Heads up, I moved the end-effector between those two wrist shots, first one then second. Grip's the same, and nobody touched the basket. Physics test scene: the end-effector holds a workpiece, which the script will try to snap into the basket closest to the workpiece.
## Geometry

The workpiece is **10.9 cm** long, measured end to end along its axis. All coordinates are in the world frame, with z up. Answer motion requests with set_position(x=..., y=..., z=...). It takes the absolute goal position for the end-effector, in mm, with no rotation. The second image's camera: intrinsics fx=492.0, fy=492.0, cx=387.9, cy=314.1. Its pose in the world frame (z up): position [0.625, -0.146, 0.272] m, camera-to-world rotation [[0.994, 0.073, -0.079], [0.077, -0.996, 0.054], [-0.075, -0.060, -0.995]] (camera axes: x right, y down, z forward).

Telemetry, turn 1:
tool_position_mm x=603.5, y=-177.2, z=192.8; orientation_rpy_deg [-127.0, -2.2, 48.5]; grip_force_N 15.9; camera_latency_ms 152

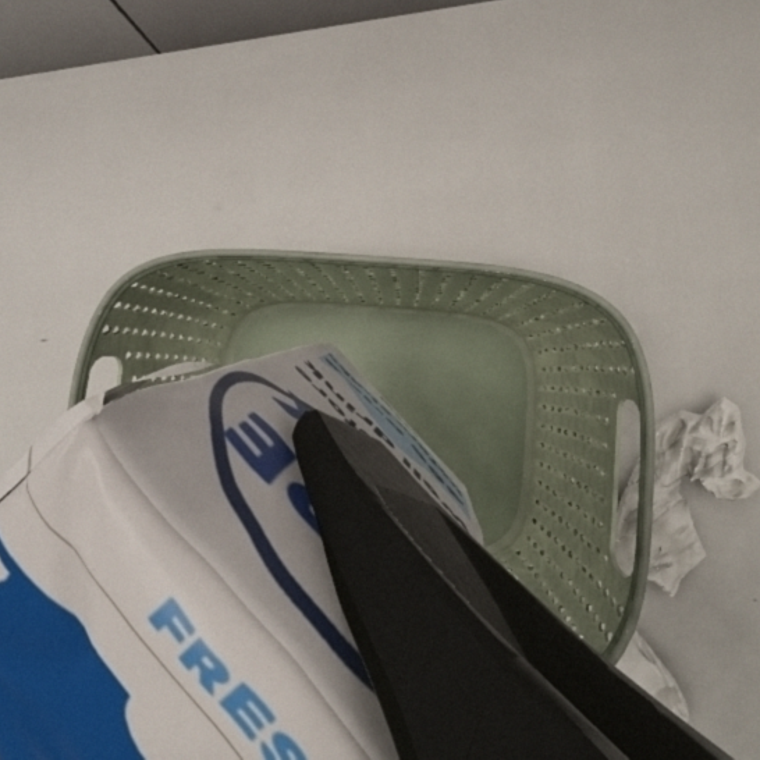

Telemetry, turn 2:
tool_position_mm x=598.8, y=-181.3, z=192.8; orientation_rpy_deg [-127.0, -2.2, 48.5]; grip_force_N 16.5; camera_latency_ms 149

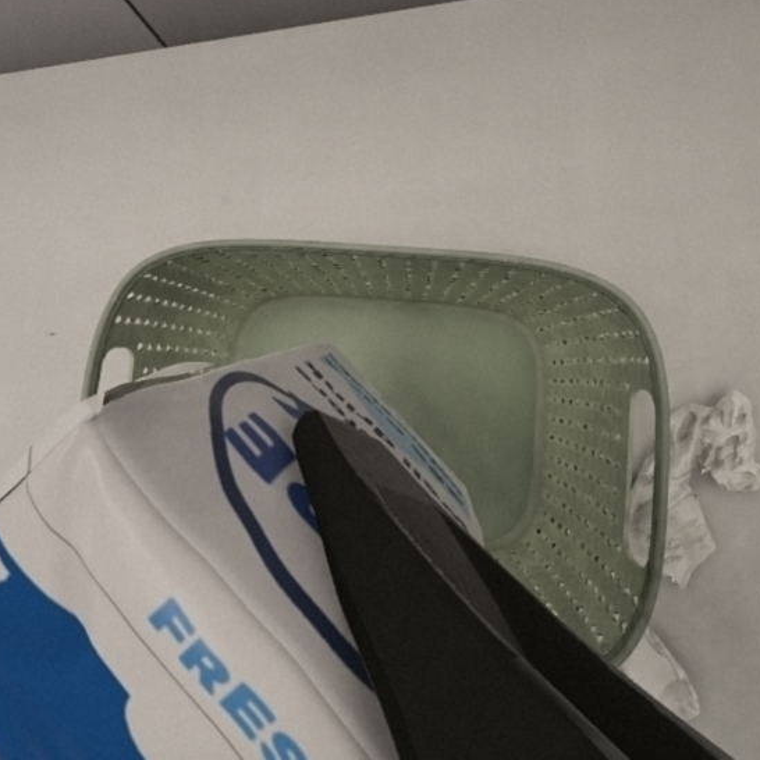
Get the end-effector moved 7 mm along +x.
set_position(x=605.8, y=-181.3, z=192.8)
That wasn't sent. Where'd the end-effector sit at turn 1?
x=603.5, y=-177.2, z=192.8
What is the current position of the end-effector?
x=598.8, y=-181.3, z=192.8
